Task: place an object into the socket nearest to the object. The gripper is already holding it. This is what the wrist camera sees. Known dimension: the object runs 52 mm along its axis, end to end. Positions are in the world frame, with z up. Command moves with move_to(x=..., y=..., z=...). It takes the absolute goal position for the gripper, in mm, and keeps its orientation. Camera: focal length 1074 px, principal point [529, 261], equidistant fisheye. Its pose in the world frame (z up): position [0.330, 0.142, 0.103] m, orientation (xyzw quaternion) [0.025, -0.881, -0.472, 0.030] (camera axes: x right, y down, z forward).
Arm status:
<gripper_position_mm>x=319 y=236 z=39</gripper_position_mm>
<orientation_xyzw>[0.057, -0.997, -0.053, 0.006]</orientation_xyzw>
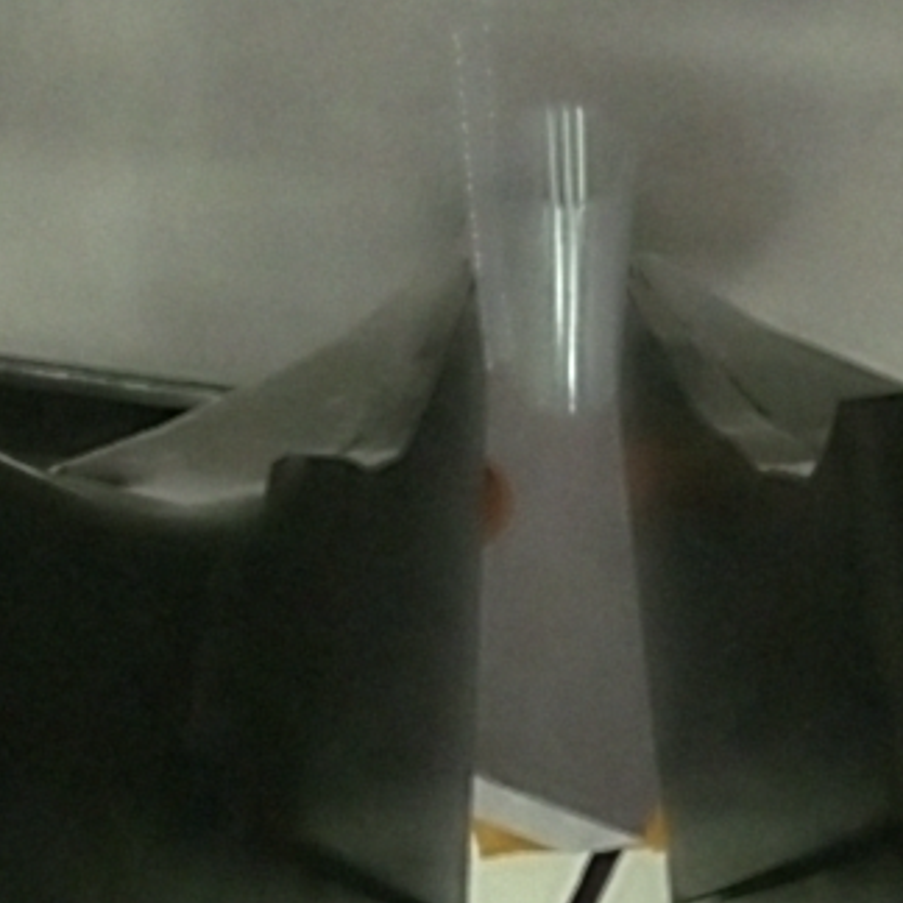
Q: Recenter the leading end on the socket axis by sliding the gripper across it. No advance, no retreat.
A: move_to(x=326, y=235, z=44)
